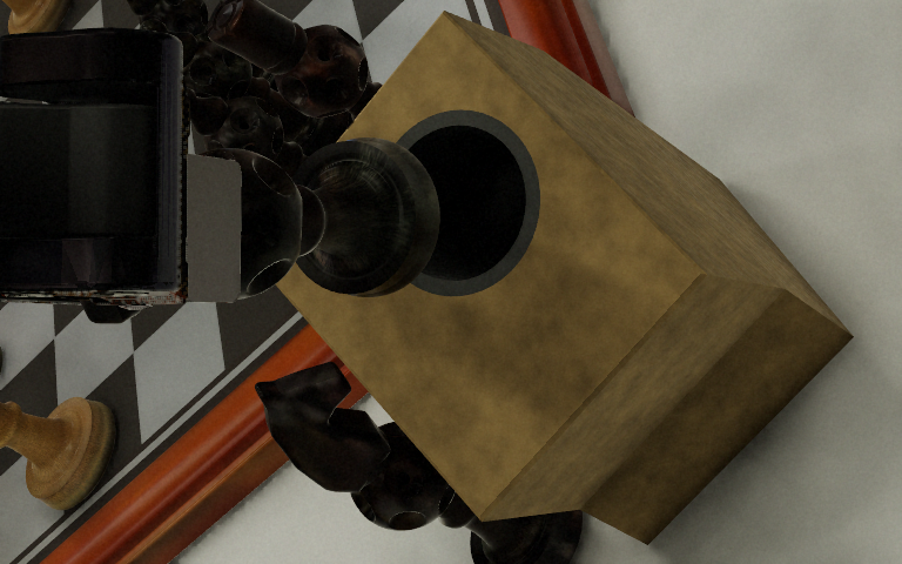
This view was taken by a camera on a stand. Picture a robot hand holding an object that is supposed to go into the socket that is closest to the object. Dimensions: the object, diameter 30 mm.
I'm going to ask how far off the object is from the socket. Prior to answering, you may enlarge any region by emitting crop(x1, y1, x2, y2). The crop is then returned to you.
crop(140, 0, 590, 450)
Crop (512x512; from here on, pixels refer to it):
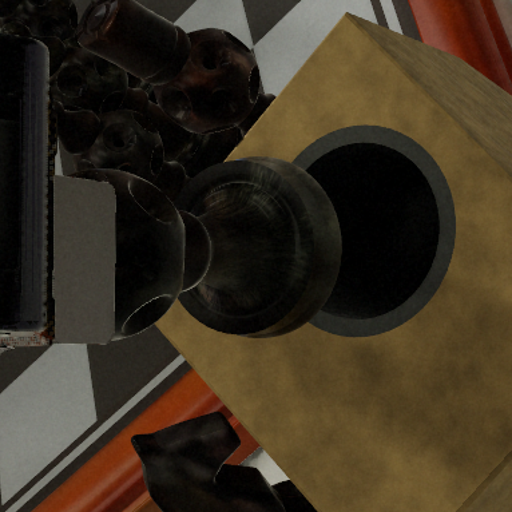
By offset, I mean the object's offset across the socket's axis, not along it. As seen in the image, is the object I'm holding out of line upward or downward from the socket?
downward
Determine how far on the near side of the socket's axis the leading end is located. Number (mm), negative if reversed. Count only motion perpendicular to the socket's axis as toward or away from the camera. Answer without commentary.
-2
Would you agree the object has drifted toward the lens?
No
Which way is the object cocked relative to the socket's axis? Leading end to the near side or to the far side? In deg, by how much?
far side, 1 degree
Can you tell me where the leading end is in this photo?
(264, 247)
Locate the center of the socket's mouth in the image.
(358, 230)
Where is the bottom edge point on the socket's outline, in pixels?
(341, 318)
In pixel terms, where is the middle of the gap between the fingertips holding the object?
(36, 264)
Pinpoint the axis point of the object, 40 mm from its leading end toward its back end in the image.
(133, 248)
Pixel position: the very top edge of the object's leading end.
(277, 157)
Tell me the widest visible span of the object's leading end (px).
181 px
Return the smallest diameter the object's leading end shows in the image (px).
157 px
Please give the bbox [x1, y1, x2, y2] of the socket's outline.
[281, 143, 439, 319]
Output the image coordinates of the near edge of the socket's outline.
(437, 245)
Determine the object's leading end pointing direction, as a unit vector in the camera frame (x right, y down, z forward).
[0.45, -0.03, 0.89]
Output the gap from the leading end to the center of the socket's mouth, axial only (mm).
28 mm
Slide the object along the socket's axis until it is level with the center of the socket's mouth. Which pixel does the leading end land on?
(342, 261)
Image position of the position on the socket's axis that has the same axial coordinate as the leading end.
(281, 214)
